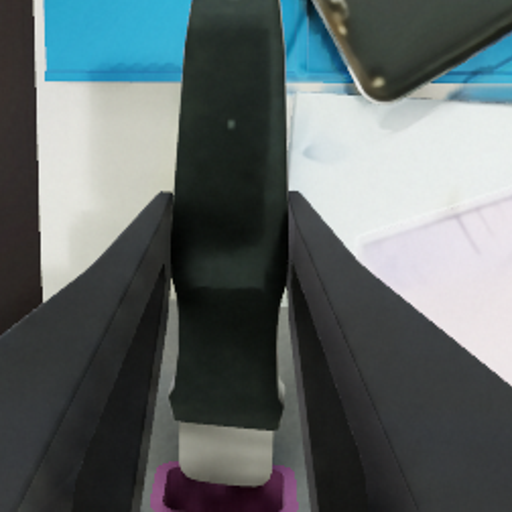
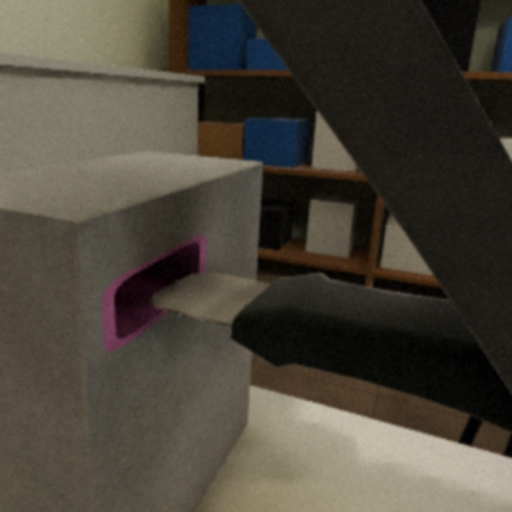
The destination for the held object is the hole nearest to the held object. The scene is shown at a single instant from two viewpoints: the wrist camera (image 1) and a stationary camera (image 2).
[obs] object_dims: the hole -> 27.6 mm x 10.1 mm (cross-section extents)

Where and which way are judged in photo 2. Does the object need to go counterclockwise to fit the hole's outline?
Yes

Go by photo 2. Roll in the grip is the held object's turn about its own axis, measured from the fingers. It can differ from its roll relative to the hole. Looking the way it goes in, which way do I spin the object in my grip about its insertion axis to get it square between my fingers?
Counterclockwise
